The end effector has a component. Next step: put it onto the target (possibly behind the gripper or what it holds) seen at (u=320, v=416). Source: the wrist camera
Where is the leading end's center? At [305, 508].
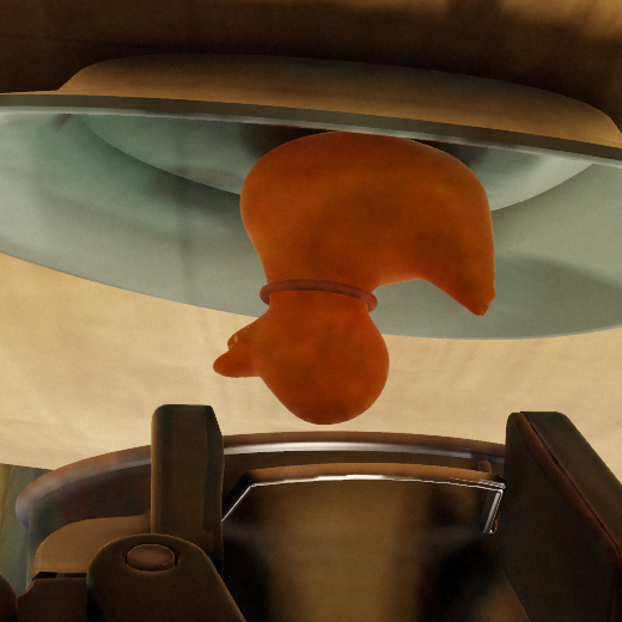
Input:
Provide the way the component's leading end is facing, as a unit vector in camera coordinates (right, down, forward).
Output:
[0.01, -0.88, 0.47]
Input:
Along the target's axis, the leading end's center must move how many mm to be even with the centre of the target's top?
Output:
18.0 mm
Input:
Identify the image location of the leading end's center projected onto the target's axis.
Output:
[311, 518]
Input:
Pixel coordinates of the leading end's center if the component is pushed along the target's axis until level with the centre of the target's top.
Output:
[315, 400]
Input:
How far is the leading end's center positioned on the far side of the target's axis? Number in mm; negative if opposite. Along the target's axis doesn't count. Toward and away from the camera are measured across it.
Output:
-15.6
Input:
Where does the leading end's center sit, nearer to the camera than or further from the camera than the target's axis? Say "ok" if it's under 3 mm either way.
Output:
nearer
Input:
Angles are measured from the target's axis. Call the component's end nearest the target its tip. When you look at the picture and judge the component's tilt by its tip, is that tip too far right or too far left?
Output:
The tip is too far left.
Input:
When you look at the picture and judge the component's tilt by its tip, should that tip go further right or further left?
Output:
The tip should go further right.
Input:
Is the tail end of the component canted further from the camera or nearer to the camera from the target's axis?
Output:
nearer
